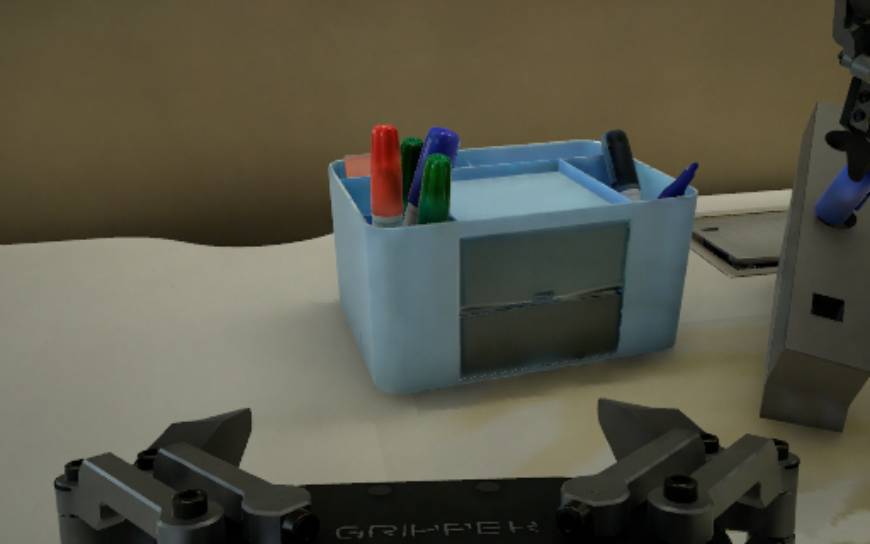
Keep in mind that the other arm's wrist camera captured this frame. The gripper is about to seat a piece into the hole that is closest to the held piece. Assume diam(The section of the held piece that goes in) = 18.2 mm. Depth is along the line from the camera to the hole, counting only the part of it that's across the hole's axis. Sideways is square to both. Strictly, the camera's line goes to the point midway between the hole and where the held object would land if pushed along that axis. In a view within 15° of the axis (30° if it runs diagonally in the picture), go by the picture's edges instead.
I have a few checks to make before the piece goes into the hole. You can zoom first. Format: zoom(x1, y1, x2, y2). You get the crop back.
zoom(700, 120, 870, 290)
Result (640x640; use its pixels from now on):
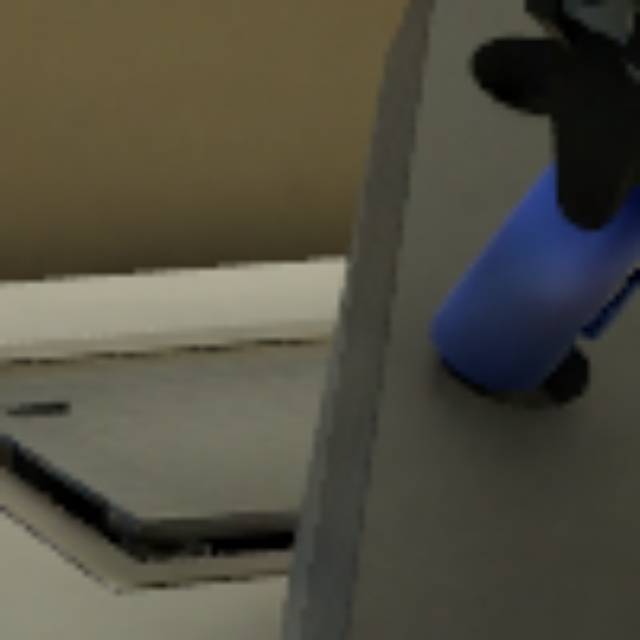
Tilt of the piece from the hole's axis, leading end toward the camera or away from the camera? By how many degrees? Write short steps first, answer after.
If it were straight, the piece would be seen about 51° from end-on
It's seen about 47° from end-on
Its rear end leans 51 - 47 = 4° toward the camera, so its leading end points away from the camera
Final answer: Away, 4°
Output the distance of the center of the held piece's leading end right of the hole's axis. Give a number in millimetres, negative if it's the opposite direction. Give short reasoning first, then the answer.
Leading end at (490, 345), hole at (513, 358)
Gap along the axis ≈ 2.8 mm
Pushed straight in, it lands at (483, 358)
Its miss has a component of 26.4 px left
Scale that way ≈ 7.23 px/mm
Offset = 26.4 / 7.23 = 3.7 mm
Final answer: -3.7
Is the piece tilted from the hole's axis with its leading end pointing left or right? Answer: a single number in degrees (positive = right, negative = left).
-8
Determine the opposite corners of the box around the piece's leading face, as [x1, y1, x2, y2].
[428, 297, 551, 393]
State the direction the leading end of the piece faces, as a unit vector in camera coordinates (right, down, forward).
[-0.05, 0.54, 0.84]
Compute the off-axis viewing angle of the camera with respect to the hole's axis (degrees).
51°
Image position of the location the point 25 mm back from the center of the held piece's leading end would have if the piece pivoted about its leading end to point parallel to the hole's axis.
(552, 220)
